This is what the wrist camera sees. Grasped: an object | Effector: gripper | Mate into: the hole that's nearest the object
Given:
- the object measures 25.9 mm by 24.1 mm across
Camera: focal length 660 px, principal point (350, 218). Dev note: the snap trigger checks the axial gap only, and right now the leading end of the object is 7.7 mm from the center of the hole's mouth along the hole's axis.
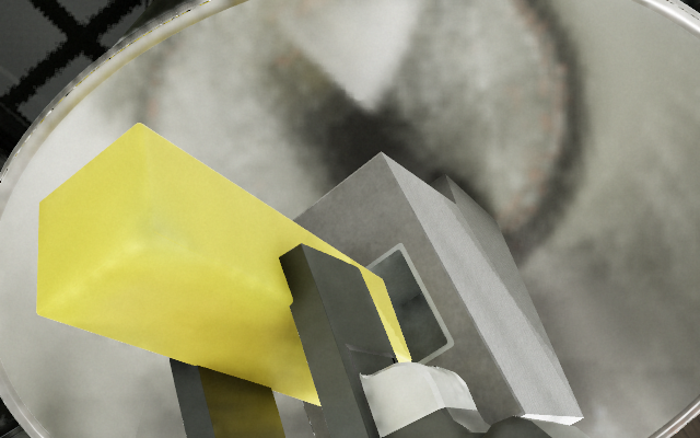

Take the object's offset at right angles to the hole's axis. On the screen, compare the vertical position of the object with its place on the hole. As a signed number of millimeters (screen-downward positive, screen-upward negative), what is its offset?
+5.7 mm
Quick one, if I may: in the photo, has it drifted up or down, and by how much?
Down, 5.7 mm
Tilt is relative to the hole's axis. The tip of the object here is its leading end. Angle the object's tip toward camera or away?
away
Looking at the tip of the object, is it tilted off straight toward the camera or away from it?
Toward
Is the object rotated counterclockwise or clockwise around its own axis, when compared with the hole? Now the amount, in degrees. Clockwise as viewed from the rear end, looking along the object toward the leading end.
3° clockwise
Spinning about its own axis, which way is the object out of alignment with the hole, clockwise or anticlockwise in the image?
It's out clockwise.
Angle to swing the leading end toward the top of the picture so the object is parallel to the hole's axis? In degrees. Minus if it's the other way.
8
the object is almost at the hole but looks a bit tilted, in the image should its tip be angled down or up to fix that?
its tip should be angled up.
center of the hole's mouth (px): (376, 324)
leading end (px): (355, 342)
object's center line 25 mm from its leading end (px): (295, 313)
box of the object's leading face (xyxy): [304, 278, 413, 409]
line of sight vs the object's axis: 36°
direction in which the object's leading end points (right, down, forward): [0.54, 0.40, 0.74]
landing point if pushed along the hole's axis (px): (370, 345)
